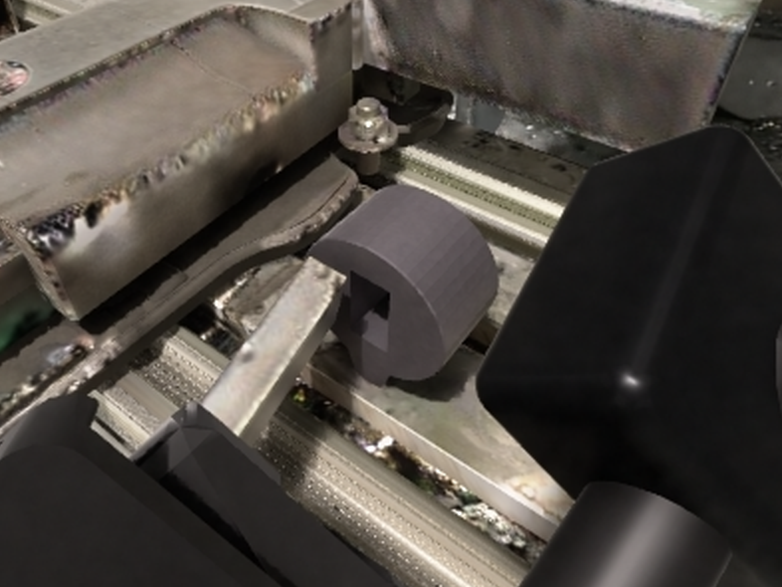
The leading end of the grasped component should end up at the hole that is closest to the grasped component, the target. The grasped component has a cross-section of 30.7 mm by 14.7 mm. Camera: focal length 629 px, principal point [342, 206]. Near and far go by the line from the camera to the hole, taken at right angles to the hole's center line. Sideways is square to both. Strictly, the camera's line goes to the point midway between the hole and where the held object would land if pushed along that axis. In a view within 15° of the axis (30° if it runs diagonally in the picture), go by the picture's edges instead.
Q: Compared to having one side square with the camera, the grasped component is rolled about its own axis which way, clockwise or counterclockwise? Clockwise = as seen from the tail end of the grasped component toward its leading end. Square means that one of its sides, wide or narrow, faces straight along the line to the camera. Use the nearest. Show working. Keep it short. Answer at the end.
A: Across its leading end, its midline runs from [305, 279] to [341, 300]
Square to the camera, that would run from [305, 277] to [340, 301]
So it's rolled about 11° counterclockwise
Final answer: Counterclockwise
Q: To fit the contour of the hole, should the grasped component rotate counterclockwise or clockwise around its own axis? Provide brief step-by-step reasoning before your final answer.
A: Across its leading end, its midline runs from [305, 279] to [341, 300]
Matched to the hole, that would run from [305, 282] to [341, 297]
So it's rolled about 14° clockwise
Final answer: Counterclockwise
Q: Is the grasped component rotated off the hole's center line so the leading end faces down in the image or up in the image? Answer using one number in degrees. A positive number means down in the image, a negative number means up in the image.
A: -11
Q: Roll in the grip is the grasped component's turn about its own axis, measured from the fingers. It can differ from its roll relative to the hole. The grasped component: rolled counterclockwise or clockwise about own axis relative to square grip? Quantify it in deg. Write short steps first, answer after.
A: Across its leading end, its midline runs from [305, 279] to [341, 300]
Square in the fingers, that would run from [308, 275] to [337, 303]
So it's rolled about 30° counterclockwise
Final answer: Counterclockwise, 30°
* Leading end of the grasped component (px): [323, 289]
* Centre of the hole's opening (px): [369, 312]
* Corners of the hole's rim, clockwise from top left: [350, 269], [390, 292], [386, 352], [350, 330]
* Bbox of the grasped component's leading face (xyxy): [301, 255, 348, 320]
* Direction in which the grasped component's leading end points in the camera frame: [0.49, -0.64, 0.59]
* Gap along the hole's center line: 6.7 mm
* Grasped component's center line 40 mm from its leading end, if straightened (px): [240, 366]
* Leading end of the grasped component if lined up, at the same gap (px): [357, 324]
